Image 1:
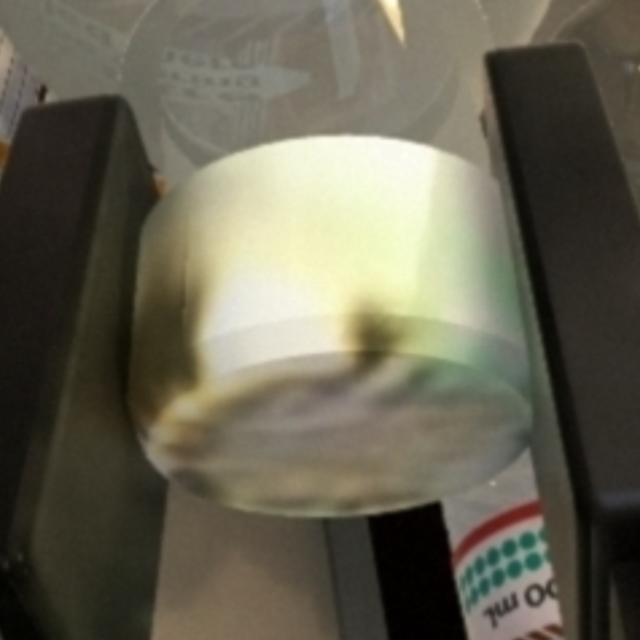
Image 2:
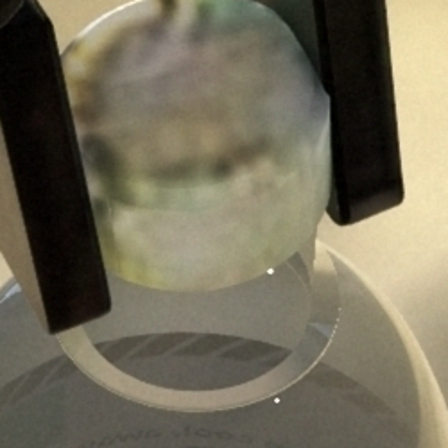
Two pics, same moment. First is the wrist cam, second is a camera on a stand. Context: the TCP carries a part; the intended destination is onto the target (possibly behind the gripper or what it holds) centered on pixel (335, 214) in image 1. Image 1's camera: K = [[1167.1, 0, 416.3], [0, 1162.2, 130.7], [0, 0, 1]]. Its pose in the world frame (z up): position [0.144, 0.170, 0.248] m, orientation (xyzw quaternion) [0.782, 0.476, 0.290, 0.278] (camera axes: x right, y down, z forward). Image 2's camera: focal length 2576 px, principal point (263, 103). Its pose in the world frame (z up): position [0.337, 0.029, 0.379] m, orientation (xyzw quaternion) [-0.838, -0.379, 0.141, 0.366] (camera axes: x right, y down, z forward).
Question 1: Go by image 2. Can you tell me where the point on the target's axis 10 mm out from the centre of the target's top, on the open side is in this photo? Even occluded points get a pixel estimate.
(200, 132)

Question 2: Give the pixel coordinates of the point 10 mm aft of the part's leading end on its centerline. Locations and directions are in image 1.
(340, 385)

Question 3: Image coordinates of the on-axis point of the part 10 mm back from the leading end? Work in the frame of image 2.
(188, 114)

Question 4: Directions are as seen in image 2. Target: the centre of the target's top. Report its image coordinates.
(198, 204)

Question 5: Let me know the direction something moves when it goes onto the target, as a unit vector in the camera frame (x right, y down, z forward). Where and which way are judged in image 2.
[-0.04, 0.72, 0.69]

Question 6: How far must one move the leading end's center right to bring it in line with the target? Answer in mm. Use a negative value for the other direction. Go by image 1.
0.5

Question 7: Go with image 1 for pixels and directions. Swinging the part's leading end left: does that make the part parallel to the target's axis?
Yes

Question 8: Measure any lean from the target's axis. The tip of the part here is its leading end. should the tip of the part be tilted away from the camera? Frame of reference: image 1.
yes

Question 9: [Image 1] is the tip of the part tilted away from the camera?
no

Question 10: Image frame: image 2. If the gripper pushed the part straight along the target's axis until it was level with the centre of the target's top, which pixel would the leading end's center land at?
(193, 205)

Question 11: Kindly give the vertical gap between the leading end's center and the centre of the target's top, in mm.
3.8

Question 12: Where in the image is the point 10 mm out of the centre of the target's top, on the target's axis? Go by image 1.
(356, 327)

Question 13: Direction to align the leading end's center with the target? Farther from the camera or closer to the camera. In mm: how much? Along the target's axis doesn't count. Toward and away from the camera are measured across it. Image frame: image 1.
0.1 mm closer

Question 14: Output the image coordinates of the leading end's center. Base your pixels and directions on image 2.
(194, 179)

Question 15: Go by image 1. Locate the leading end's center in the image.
(335, 256)

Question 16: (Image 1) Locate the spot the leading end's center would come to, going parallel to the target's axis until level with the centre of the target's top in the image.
(328, 215)

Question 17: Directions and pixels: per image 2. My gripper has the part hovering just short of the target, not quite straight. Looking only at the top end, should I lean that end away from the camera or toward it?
Away from the camera.

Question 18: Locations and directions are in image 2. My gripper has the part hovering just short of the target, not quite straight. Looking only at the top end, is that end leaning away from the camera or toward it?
Toward the camera.
